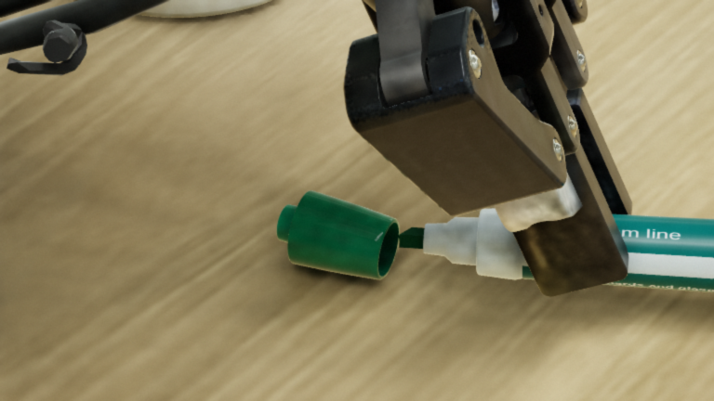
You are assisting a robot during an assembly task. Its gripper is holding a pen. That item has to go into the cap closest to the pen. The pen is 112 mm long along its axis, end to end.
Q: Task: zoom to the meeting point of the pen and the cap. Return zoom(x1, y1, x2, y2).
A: zoom(320, 130, 540, 350)
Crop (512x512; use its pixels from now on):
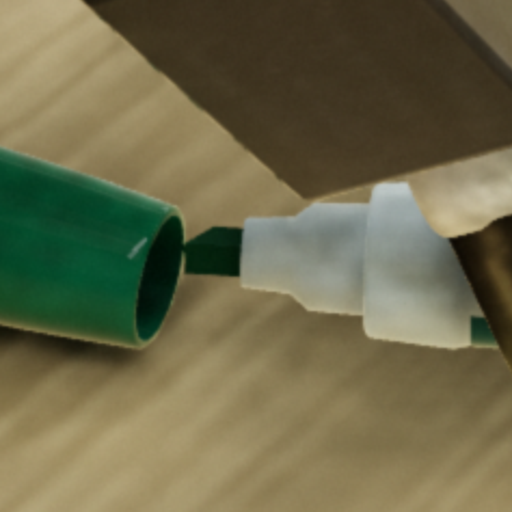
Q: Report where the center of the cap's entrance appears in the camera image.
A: (159, 278)
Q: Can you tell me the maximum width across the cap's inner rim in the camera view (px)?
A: 128 px
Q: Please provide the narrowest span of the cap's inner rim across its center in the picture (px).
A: 35 px
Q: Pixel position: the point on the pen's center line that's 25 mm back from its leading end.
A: (426, 267)
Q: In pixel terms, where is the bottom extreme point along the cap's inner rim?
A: (143, 340)
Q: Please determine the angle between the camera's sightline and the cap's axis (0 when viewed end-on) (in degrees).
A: 74°
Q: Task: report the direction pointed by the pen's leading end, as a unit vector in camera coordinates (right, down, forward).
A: [-0.99, -0.06, 0.12]
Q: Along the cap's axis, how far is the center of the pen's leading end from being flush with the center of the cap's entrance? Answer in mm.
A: 4.3 mm
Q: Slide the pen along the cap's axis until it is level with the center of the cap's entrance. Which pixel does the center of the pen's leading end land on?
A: (147, 242)
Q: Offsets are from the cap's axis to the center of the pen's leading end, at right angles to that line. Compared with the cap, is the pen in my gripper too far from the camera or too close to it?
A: It's too close to the camera.
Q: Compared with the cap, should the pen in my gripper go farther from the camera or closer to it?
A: It should go farther from the camera.
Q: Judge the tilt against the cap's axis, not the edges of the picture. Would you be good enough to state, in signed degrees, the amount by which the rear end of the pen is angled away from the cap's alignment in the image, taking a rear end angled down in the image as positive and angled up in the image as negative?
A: -11°
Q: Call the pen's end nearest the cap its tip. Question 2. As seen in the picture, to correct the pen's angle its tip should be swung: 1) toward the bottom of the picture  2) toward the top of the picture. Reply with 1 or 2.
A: 2
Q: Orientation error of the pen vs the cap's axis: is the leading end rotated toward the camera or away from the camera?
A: Toward
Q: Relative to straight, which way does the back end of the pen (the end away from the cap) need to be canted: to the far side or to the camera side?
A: Camera side
